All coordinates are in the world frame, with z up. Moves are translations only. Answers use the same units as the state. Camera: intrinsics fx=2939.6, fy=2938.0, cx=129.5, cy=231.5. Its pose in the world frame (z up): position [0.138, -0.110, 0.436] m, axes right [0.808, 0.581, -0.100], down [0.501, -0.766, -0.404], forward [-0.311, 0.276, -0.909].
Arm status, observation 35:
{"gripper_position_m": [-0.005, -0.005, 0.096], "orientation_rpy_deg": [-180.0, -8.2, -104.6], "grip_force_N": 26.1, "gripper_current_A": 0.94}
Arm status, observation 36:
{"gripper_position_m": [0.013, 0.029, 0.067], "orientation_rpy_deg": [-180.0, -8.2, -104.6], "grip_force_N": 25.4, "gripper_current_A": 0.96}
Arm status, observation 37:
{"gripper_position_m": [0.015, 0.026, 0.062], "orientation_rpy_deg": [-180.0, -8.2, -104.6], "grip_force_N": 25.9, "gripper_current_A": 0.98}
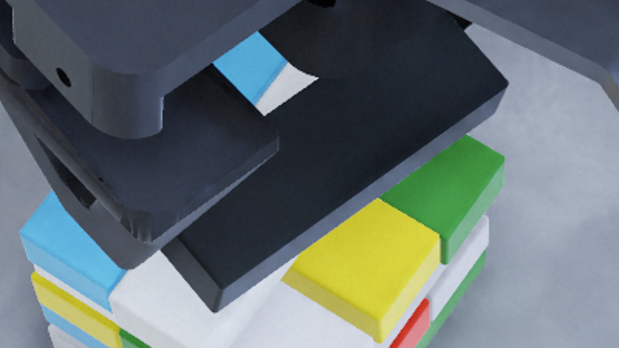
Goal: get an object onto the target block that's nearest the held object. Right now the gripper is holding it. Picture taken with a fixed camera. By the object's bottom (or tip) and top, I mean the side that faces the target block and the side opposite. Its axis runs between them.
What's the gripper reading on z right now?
0.062
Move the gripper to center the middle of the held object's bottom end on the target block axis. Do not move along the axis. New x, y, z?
[0.020, 0.029, 0.062]
